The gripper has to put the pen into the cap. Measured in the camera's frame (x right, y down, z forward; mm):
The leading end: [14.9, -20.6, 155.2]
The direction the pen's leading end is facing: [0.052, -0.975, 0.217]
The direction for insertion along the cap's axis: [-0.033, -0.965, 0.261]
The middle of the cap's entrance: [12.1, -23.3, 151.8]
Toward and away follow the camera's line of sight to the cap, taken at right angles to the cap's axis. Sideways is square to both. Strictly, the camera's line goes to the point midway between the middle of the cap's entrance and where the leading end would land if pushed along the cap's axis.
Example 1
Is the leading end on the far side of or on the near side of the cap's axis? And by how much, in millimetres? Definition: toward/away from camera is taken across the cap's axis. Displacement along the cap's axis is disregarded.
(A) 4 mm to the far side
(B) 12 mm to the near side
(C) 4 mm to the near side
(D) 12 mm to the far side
A
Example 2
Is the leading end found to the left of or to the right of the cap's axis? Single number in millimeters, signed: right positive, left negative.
+2
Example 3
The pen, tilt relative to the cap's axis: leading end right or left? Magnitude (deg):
5° right
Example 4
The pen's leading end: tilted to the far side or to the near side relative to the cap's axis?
Near side
